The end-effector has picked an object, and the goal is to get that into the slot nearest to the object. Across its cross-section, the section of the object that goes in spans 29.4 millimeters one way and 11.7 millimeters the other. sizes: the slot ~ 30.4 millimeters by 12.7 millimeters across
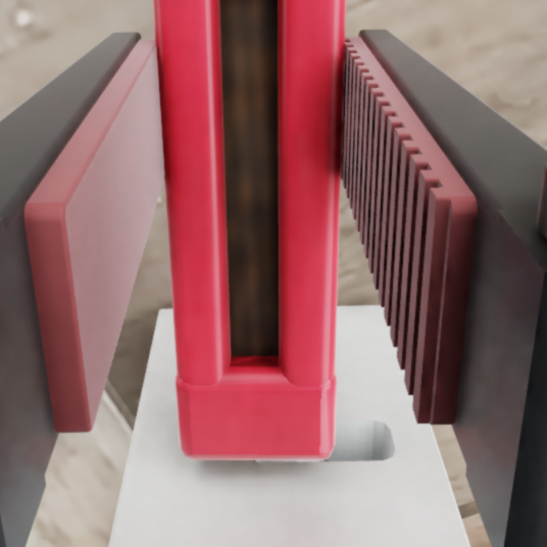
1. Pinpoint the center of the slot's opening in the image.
[319, 440]
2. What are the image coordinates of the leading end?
[257, 447]
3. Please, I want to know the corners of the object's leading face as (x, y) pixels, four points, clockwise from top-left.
[187, 429], [329, 430], [332, 465], [180, 464]
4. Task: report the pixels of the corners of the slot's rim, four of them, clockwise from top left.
[245, 422], [387, 419], [398, 460], [245, 463]
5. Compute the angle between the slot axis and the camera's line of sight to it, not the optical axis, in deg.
50.6°
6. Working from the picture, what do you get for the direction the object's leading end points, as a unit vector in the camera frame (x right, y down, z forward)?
[0.01, 0.92, 0.39]
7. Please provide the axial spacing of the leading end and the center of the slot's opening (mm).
6 mm
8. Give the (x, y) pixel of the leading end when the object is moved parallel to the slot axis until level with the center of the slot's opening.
[257, 469]
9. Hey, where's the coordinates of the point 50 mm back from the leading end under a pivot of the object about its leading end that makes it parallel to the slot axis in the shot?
[253, 208]
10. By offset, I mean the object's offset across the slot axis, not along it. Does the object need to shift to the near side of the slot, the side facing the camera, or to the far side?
far
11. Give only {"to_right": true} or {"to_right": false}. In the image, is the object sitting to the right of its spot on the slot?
{"to_right": false}
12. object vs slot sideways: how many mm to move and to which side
12 mm, right
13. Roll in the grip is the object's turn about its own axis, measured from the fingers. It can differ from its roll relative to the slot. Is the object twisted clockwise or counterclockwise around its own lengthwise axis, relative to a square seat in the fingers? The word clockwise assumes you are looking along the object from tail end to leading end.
Clockwise
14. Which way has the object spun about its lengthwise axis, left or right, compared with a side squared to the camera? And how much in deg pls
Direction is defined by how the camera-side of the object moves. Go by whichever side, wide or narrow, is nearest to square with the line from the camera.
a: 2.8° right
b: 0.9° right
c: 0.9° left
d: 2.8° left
d
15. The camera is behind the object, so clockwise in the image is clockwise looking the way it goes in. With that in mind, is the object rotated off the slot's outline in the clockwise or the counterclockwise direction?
It's rotated off in the clockwise direction.
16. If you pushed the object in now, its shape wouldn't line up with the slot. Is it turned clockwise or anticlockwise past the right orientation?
It's turned clockwise past it.
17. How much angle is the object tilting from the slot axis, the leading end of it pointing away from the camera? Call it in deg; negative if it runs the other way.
-1.1
